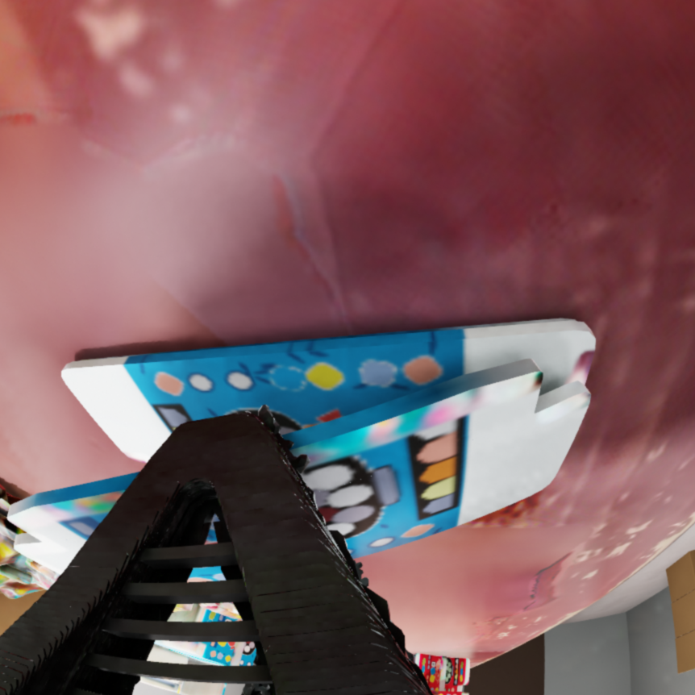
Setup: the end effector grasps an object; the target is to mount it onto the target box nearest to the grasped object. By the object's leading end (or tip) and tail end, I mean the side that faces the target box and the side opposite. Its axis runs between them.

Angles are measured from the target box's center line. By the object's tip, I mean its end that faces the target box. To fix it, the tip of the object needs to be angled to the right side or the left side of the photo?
It needs to be angled to the right side.
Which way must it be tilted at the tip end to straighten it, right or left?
right
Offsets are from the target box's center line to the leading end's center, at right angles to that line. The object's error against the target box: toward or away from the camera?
Toward
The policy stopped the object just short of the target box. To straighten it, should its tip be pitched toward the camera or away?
Its tip should be pitched toward the camera.
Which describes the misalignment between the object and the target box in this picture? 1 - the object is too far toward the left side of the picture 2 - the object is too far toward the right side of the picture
1
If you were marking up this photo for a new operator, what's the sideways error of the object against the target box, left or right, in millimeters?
Left, 0.7 mm
